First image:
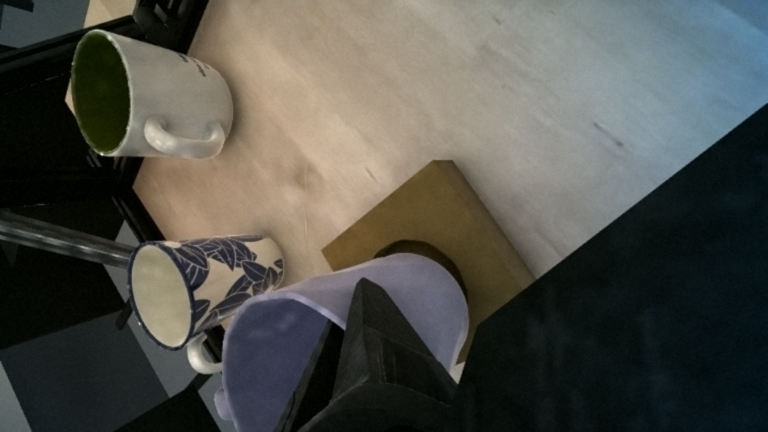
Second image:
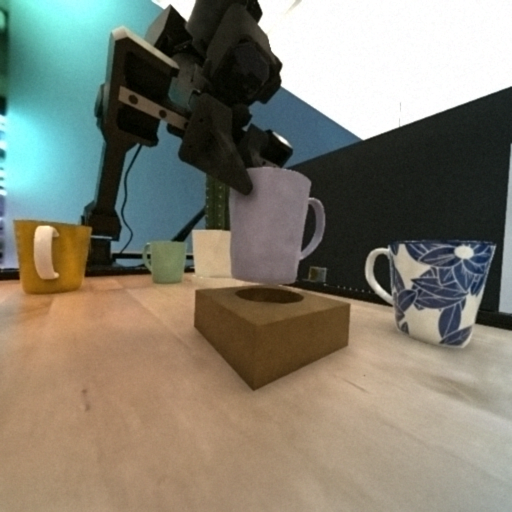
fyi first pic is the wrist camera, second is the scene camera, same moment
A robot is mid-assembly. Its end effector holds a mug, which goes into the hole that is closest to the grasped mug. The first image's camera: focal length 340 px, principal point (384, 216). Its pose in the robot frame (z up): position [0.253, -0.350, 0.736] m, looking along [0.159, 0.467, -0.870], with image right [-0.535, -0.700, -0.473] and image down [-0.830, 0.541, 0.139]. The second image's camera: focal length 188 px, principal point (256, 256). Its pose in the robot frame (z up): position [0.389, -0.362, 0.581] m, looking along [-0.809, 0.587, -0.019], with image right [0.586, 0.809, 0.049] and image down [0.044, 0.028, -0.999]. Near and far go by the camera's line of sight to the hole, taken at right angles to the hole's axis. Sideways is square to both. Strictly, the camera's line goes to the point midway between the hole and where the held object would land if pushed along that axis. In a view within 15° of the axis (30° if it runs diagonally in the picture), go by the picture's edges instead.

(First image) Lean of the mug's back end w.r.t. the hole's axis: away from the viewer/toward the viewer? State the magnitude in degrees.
0°
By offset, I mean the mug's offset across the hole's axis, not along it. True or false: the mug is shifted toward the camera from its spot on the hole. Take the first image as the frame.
True
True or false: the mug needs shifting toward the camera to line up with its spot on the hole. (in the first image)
False
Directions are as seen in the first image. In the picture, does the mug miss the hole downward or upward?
It misses downward in the picture.
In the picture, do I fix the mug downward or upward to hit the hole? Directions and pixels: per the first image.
Fix it upward in the picture.
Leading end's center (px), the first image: (413, 307)
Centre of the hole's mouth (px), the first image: (413, 293)
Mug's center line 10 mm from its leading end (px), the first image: (406, 313)
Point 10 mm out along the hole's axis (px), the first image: (406, 298)
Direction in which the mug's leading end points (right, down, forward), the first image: [0.49, -0.12, 0.86]
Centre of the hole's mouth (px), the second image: (269, 294)
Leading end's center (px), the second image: (262, 278)
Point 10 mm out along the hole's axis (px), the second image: (269, 285)
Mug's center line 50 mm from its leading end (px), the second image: (266, 232)
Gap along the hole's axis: 16.8 mm
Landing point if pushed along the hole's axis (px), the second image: (262, 293)
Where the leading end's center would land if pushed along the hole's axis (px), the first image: (423, 298)
